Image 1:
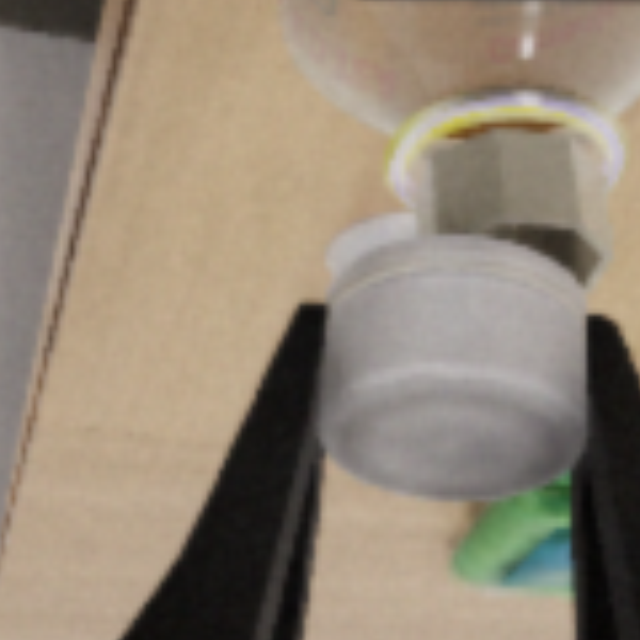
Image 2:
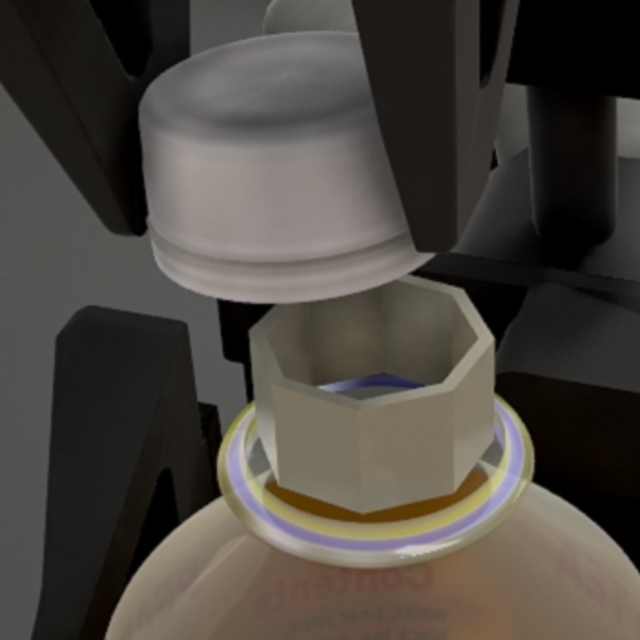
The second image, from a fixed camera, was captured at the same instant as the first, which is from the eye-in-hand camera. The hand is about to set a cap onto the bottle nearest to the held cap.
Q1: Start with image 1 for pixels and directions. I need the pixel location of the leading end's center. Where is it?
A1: (456, 312)
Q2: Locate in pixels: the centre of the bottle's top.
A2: (516, 267)
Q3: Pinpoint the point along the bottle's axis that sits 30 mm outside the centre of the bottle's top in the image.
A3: (541, 521)
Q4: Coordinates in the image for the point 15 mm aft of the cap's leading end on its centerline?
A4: (451, 437)
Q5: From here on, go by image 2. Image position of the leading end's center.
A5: (304, 229)
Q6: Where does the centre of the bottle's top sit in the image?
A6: (370, 334)
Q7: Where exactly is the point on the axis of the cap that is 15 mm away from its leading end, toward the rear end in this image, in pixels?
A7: (287, 89)
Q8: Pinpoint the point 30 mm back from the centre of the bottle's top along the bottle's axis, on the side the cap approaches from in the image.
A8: (360, 58)
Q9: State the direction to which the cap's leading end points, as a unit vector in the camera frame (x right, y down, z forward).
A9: [0.09, 0.90, 0.42]
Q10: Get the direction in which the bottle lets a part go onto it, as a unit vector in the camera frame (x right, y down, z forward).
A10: [0.03, 0.86, 0.50]
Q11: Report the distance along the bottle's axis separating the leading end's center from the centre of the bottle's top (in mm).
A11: 8.1 mm
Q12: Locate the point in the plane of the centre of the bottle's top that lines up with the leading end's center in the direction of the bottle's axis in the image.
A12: (308, 298)
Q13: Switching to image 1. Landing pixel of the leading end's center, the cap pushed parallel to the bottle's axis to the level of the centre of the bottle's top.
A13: (452, 249)
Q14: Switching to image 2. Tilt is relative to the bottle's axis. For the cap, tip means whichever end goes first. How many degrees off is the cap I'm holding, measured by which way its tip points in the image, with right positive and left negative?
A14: 3°
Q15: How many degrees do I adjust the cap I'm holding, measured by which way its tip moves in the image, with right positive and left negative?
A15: -3°
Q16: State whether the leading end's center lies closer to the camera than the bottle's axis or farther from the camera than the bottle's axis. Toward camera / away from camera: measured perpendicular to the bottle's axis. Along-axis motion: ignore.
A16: Farther
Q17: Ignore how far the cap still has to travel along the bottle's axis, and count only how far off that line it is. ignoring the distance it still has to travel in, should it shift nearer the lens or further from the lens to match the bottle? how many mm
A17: nearer the lens, 6.9 mm
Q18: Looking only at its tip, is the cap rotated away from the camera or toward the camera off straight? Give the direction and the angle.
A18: Toward the camera, 6°
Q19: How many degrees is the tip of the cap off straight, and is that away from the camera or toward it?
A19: 6°, toward the camera
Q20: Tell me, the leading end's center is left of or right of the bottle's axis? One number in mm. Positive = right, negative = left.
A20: -6.0
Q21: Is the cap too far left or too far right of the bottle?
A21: left
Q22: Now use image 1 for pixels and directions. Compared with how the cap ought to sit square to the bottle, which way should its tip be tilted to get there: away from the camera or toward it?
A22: Toward it
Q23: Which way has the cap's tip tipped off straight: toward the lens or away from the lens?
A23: Away from the lens, by 5°.
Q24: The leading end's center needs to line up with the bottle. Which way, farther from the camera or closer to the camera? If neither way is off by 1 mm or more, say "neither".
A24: Farther
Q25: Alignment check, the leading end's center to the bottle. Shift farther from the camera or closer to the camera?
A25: Farther
